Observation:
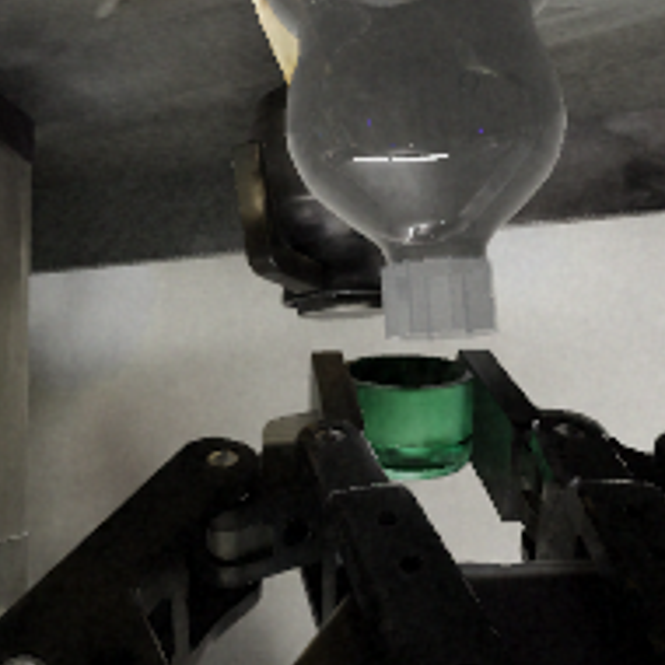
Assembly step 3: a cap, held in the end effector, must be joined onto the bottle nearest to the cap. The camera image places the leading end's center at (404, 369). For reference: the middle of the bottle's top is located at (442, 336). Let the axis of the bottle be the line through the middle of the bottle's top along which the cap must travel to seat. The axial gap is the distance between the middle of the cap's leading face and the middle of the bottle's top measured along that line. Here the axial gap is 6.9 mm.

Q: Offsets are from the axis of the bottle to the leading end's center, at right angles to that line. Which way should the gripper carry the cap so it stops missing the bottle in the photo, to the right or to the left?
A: It should carry it to the right.

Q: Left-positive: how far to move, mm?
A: -9 mm

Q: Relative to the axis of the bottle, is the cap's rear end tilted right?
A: no

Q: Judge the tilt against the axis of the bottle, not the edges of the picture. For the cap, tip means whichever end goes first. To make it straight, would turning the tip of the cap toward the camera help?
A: No
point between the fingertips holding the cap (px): (396, 389)
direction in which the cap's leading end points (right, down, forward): [-0.03, -0.99, -0.14]
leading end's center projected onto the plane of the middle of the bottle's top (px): (401, 339)
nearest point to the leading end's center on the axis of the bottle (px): (444, 367)
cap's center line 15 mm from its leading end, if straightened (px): (409, 438)
